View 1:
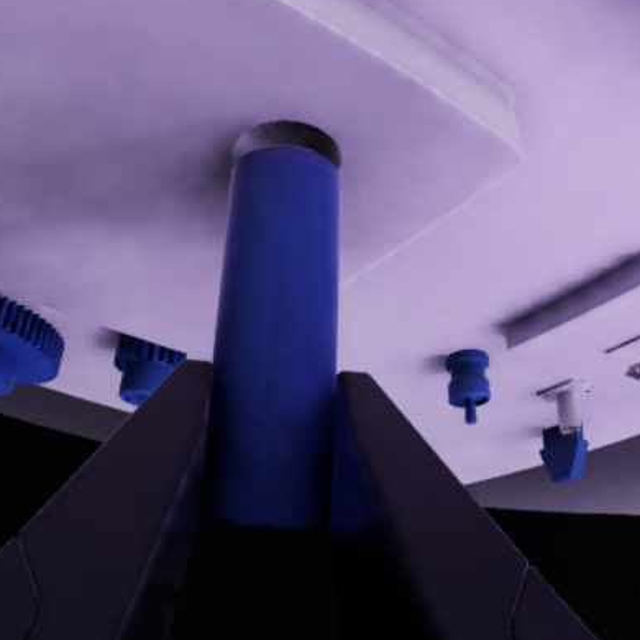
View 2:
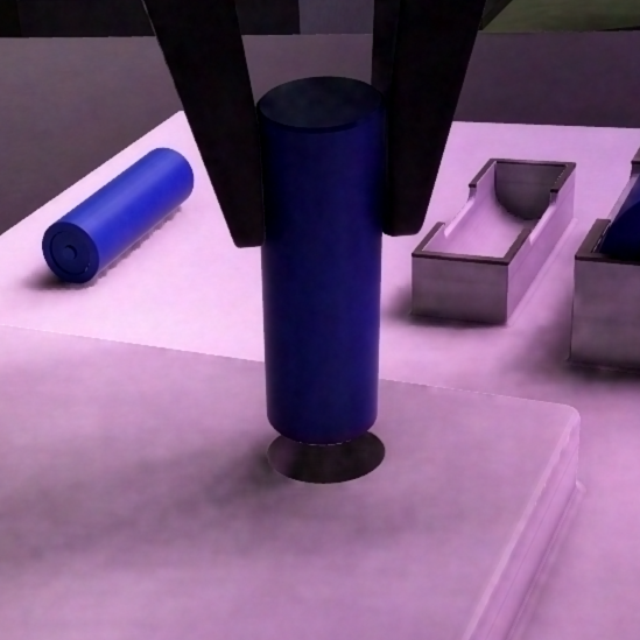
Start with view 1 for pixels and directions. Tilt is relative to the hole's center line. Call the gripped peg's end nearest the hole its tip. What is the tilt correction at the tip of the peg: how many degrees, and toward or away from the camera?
8.0° away from the camera
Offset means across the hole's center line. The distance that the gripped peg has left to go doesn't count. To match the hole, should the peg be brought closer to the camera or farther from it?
Farther
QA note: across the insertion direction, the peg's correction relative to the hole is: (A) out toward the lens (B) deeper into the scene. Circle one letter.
B
